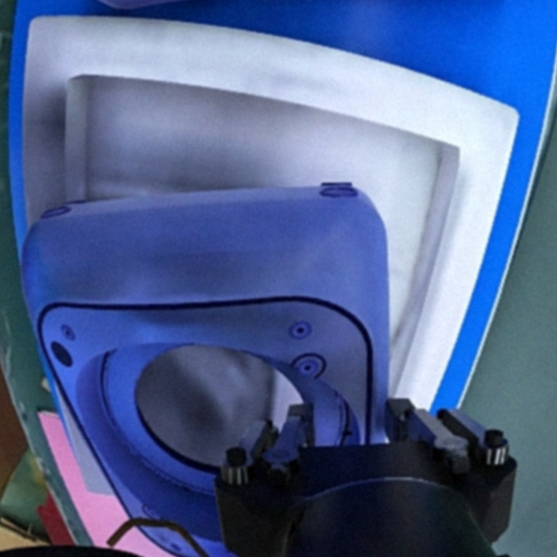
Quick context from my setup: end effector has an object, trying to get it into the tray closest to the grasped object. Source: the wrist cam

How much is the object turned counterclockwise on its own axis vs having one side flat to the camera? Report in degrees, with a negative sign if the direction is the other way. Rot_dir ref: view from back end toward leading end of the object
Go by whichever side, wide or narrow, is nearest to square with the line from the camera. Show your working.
Across its leading end, its midline runs from x=93, y=392 to x=382, y=389
Square to the camera, that would run from x=85, y=351 to x=371, y=428
So it's rolled about 20° counterclockwise
Answer: +20

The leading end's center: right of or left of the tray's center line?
Left

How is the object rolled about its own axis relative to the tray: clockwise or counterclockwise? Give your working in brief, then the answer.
Across its leading end, its midline runs from x=93, y=392 to x=382, y=389
Matched to the tray, that would run from x=87, y=370 to x=378, y=412
So it's rolled about 11° counterclockwise
Answer: Counterclockwise

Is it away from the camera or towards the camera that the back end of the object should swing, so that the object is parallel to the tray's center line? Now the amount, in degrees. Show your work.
Leading end at x=227, y=395
50 mm back along its center line: x=212, y=461
If it were straight, that would be at x=218, y=463
The difference has a component of 0.5 px towards the camera
At about 1.27 px/mm, that's 0.5 / 1.27 = 0.4 mm
Its back end leans asin(0.4 / 50) = 0° that way
Answer: 0°

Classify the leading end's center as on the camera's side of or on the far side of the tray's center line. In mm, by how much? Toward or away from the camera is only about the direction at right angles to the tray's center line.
Far side, 20.7 mm

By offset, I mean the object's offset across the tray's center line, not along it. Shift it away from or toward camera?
Toward

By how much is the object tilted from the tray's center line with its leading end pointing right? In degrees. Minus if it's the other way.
+3

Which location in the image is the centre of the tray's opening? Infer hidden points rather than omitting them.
x=237, y=349

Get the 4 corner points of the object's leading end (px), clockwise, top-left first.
x=37, y=206, x=390, y=177, x=375, y=507, x=148, y=506

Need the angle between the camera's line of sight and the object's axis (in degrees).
42°

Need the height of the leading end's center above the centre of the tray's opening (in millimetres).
18.0 mm

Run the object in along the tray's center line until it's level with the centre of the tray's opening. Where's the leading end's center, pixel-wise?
x=230, y=376
